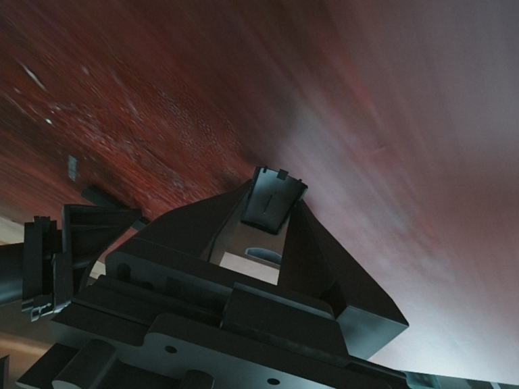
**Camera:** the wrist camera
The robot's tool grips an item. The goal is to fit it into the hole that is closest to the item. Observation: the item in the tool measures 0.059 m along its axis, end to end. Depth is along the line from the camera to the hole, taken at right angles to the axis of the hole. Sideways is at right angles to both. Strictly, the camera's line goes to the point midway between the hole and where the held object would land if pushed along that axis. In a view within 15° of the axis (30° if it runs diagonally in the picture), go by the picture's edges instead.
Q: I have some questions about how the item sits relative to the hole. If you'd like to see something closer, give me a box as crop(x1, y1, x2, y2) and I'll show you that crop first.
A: crop(170, 140, 320, 290)
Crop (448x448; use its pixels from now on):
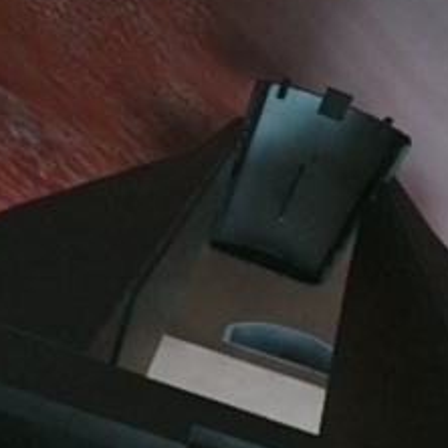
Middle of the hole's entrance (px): [292, 346]
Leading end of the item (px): [263, 260]
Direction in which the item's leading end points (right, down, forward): [-0.28, 0.73, 0.63]
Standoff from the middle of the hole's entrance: 25.1 mm
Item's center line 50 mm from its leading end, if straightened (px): [311, 129]
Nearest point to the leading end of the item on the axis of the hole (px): [315, 303]
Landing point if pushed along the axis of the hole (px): [247, 306]

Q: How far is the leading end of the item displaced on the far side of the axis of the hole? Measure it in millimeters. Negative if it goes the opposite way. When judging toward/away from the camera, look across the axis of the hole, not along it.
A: 5.9

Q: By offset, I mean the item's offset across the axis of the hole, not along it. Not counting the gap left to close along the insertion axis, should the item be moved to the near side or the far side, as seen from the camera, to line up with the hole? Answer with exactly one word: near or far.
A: near

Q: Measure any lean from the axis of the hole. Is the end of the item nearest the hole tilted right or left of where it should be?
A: left

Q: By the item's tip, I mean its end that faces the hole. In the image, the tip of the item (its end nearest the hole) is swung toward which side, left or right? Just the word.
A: left

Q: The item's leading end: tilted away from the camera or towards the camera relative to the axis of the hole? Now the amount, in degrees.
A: Towards, 2 degrees

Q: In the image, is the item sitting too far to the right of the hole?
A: No

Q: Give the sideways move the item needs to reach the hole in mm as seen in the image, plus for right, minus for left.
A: +18.4 mm
